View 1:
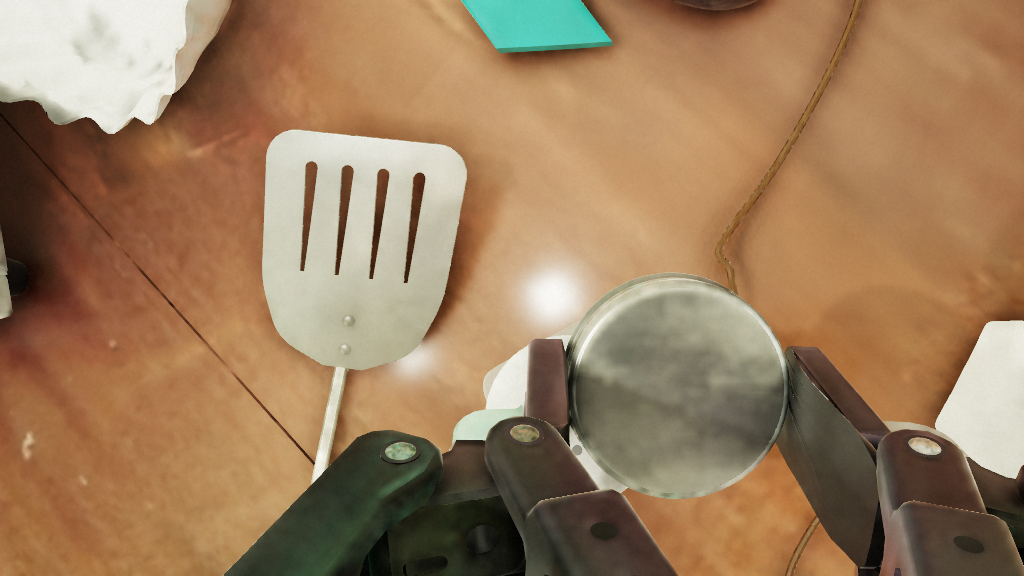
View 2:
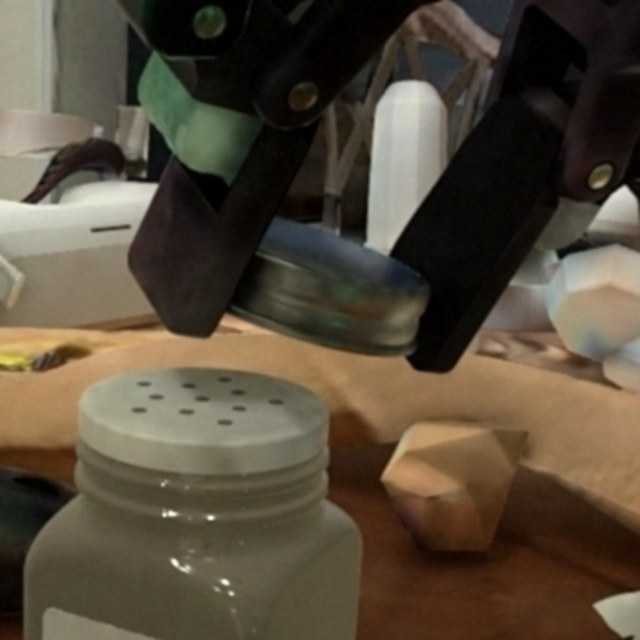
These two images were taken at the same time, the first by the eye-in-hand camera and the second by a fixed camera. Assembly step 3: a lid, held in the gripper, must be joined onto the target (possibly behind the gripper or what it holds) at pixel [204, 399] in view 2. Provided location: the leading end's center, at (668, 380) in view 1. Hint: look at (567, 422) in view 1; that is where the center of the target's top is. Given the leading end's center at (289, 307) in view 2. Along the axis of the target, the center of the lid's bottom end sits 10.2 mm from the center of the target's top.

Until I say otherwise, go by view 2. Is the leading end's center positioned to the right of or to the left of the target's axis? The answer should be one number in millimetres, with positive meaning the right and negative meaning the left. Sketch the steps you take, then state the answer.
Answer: Leading end at (289, 307), target at (204, 399)
Gap along the axis ≈ 10.2 mm
Pushed straight on, it lands at (286, 365)
Its miss has a component of 79.6 px to the right
Scale that way ≈ 6.13 px/mm
Offset = 79.6 / 6.13 = 13.0 mm
Final answer: 13.0
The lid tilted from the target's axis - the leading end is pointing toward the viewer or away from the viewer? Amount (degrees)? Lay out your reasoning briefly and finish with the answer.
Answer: If it were straight, the lid would be seen about 77° from end-on
It's seen about 78° from end-on
Its tail end leans 78 - 77 = 1° away from the viewer, so its leading end points toward the viewer
Final answer: 1° toward
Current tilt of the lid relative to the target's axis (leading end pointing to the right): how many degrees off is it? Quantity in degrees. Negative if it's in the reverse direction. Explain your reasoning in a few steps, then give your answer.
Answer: Leading end at (289, 307)
10 mm back along its center line: (308, 252)
If it were straight, that would be at (293, 249)
The difference has a component of 15.2 px to the right
At about 5.99 px/mm, that's 15.2 / 5.99 = 2.5 mm
Its tail end leans asin(2.5 / 10) = 14° that way, so its leading end points to the left
Final answer: -14
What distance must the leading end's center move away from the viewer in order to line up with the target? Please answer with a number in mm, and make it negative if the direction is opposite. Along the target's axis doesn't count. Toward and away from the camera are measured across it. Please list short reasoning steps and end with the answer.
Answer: Leading end at (289, 307), target at (204, 399)
Gap along the axis ≈ 10.2 mm
Pushed straight on, it lands at (286, 365)
Its miss has a component of 37.7 px away from the viewer
Scale that way ≈ 1.75 px/mm
Offset = 37.7 / 1.75 = 21.5 mm
Final answer: -21.5
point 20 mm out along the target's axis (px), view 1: (550, 432)
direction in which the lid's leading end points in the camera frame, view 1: [0.02, -0.08, 1.00]
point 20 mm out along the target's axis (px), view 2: (210, 273)
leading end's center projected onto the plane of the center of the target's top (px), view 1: (670, 378)
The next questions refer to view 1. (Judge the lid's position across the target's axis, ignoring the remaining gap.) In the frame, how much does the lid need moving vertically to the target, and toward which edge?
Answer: 10.1 mm, toward the bottom edge
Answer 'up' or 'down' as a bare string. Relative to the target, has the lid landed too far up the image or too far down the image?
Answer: up
